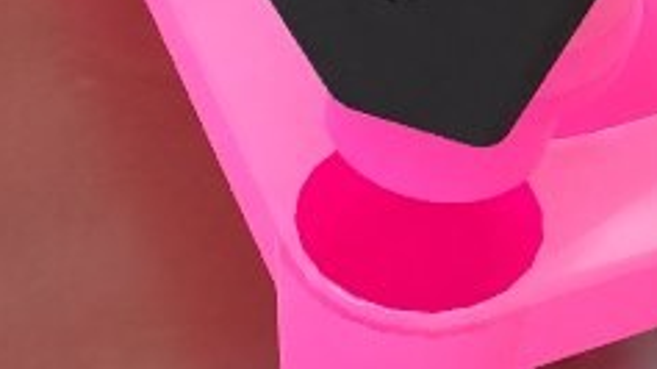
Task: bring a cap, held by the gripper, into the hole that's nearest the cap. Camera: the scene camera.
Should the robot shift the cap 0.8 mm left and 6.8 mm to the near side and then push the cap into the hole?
Not yet. Swing the cap's top 5 degrees left and 3 degrees to the far side, pivoting on its leading end. Then make that move, and push it straight in.
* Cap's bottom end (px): (436, 114)
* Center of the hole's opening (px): (417, 215)
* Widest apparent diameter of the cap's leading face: 230 px
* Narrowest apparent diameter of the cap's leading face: 162 px
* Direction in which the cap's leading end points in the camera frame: [-0.03, 0.65, 0.76]
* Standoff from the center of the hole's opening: 7.2 mm
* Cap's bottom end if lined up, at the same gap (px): (422, 164)
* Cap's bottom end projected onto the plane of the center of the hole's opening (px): (430, 166)
